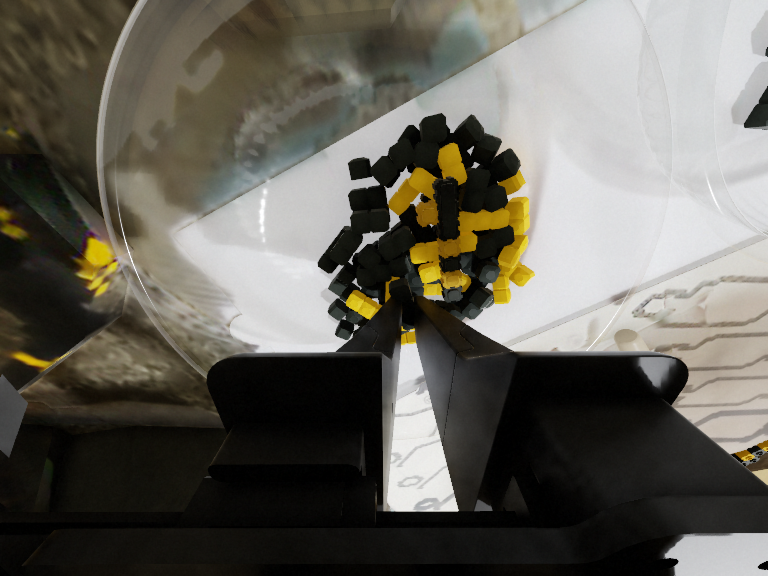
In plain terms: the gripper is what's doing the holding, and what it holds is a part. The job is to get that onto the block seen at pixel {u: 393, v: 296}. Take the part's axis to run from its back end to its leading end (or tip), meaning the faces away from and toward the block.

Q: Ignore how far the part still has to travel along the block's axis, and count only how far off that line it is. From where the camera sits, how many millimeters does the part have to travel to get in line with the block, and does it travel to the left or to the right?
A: 4.9 mm, to the left

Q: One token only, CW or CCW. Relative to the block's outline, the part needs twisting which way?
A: CW

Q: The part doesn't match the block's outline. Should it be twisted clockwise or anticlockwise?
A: clockwise

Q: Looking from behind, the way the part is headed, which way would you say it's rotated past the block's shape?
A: Counterclockwise.
